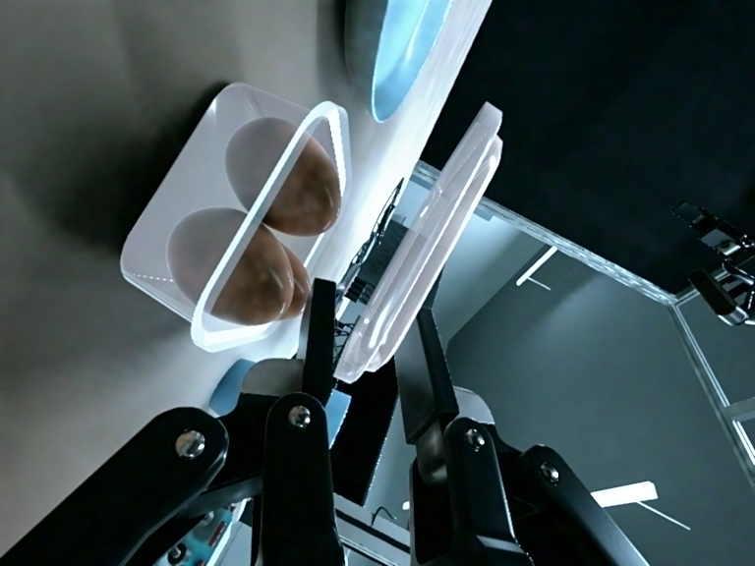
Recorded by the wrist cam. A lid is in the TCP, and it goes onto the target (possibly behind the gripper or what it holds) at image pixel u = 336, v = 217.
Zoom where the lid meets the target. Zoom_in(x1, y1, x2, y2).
zoom_in(110, 0, 580, 470)
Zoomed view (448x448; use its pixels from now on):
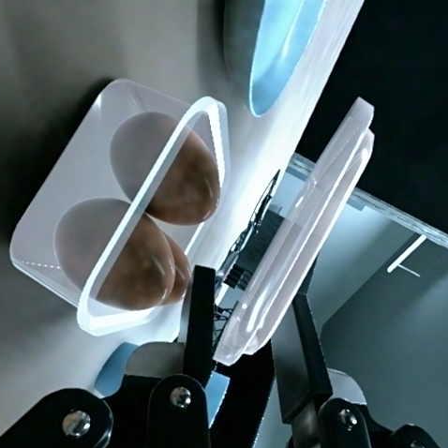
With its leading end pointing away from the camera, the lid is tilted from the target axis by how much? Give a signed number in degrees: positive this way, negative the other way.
-1
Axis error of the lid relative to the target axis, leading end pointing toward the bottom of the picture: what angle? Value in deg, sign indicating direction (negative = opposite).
-1
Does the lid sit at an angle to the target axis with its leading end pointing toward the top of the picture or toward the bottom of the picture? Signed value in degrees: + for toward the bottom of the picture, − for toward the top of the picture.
-1
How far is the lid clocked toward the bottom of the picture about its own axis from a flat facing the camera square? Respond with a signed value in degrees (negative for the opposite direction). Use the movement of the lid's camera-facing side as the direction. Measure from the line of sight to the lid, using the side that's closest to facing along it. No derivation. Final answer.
-8
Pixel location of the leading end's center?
(275, 239)
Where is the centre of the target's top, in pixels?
(215, 207)
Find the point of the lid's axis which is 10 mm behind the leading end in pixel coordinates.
(294, 250)
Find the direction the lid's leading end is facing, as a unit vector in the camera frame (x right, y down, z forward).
[-0.87, -0.48, -0.02]
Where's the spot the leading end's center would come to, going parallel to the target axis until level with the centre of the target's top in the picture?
(215, 208)
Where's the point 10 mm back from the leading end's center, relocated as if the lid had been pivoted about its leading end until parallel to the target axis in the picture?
(294, 250)
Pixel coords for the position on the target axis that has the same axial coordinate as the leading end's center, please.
(275, 239)
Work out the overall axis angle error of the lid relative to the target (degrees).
2
